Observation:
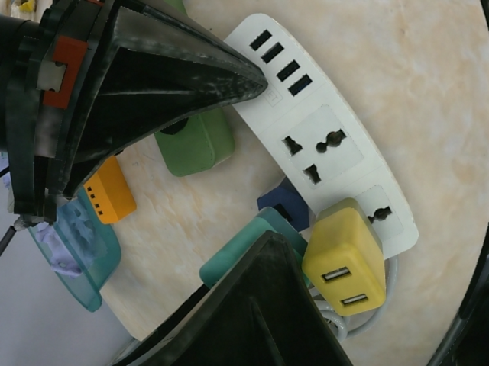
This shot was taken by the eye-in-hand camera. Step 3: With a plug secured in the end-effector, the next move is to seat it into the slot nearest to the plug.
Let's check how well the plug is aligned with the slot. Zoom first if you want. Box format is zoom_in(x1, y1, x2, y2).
zoom_in(250, 170, 350, 270)
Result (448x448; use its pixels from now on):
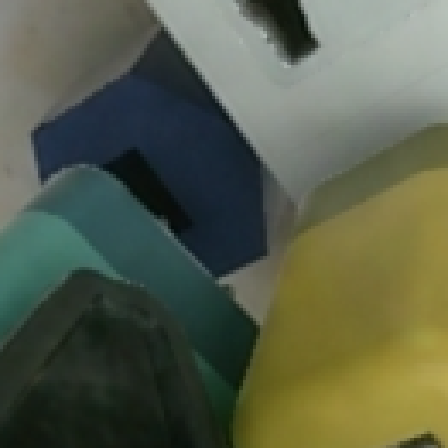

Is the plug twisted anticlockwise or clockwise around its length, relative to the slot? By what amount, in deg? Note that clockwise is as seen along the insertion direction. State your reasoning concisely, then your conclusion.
Across its leading end, its midline runs from (153, 221) to (226, 296)
Matched to the slot, that would run from (160, 216) to (218, 301)
So it's rolled about 12° anticlockwise
Answer: 12 deg anticlockwise

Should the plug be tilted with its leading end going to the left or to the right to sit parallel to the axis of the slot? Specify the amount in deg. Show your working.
Leading end at (189, 259)
10 mm back along its center line: (163, 298)
If it were straight, that would be at (169, 302)
The difference has a component of 7.3 px to the left
At about 7.9 px/mm, that's 7.3 / 7.9 = 0.9 mm
Its tail end leans asin(0.9 / 10) = 5° that way, so its leading end points to the right
Answer: 5 deg left

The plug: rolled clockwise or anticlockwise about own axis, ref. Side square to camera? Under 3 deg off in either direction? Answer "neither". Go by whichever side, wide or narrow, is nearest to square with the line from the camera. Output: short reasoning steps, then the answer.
Across its leading end, its midline runs from (153, 221) to (226, 296)
Square to the camera, that would run from (145, 230) to (233, 288)
So it's rolled about 14° clockwise
Answer: Clockwise

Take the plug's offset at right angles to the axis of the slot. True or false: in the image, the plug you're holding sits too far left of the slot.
False

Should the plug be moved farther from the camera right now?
Yes

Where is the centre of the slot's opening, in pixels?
(147, 196)

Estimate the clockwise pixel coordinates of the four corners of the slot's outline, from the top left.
(99, 167), (135, 146), (194, 225), (158, 244)

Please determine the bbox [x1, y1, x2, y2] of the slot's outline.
[99, 146, 194, 244]

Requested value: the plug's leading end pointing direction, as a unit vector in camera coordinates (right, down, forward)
[0.49, -0.33, 0.81]

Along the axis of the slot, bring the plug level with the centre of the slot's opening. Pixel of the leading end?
(213, 207)
